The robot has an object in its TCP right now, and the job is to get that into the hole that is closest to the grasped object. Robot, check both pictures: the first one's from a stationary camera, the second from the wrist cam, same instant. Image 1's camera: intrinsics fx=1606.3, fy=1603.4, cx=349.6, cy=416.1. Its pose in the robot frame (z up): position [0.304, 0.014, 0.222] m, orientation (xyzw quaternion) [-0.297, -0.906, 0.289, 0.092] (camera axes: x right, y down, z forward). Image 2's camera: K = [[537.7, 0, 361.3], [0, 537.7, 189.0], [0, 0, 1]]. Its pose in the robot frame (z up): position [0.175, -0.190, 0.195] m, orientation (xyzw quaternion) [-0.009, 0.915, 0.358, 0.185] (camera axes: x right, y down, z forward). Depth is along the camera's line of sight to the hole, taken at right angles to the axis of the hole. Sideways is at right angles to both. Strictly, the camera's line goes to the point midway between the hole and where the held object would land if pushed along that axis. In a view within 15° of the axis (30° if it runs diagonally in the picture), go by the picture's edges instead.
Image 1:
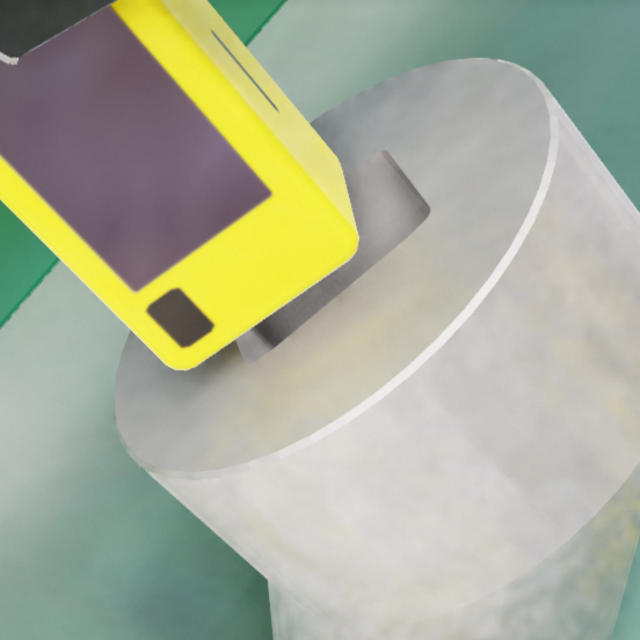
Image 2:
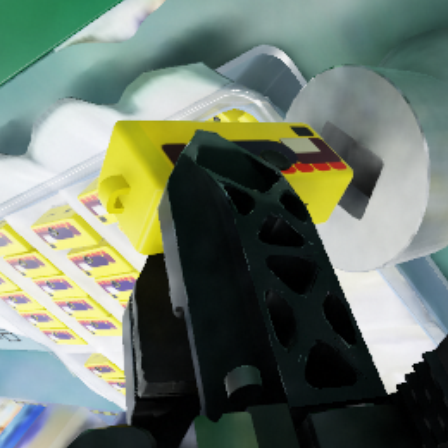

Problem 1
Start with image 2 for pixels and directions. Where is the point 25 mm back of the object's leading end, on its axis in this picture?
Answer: (253, 177)
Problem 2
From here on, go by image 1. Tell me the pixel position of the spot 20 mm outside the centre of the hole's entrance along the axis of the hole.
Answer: (207, 132)
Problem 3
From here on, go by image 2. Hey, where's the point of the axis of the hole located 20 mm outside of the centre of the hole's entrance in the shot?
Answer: (292, 174)
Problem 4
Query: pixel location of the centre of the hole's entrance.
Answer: (342, 170)
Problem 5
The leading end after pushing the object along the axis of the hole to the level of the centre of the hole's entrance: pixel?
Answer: (328, 171)
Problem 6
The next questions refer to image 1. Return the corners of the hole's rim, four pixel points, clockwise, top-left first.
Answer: (214, 288), (383, 145), (435, 214), (247, 369)
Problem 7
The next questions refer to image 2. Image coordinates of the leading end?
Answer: (318, 172)
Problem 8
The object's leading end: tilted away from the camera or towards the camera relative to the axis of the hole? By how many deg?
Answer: 1 degree away
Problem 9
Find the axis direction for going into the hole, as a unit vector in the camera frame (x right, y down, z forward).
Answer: [0.67, -0.08, 0.74]
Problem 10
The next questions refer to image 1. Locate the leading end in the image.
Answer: (266, 273)
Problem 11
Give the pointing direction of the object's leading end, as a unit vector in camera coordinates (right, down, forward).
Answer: [0.58, 0.63, 0.52]
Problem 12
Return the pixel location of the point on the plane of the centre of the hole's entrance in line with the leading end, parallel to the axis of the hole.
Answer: (288, 297)
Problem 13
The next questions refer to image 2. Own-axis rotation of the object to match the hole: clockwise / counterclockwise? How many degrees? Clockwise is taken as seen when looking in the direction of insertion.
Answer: 9 degrees counterclockwise
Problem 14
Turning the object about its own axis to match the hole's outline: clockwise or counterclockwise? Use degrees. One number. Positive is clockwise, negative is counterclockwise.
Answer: -9
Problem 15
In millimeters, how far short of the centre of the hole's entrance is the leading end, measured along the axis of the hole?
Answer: 4 mm
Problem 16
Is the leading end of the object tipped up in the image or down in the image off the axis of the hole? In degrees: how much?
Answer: 0 degrees
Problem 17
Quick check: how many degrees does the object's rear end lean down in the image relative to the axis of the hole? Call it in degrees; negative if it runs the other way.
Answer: 0
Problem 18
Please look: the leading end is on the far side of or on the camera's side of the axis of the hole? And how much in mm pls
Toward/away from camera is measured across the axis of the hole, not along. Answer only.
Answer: 7 mm to the far side
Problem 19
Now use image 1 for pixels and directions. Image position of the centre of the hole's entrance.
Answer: (318, 253)
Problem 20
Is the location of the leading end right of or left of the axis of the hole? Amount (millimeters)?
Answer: 6 mm left
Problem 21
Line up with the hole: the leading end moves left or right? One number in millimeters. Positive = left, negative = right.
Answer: -6
